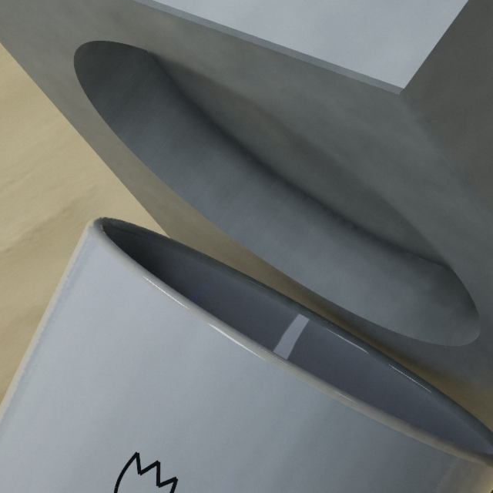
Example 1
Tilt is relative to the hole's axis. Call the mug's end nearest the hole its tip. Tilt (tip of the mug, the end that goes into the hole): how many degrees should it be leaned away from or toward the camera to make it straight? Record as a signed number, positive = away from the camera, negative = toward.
19.1°
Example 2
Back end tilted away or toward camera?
away
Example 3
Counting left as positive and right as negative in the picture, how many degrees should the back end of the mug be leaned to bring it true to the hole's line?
6.5°
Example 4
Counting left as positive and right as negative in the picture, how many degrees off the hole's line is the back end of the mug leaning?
-6.5°
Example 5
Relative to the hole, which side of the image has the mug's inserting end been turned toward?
Left
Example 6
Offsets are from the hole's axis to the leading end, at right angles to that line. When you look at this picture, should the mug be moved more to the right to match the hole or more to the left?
left
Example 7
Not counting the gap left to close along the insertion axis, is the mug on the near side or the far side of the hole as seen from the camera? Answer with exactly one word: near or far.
far
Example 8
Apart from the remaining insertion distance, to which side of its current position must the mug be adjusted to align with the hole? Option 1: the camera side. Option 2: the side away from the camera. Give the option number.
1
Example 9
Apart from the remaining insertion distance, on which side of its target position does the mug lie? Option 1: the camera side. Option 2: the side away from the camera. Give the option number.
2
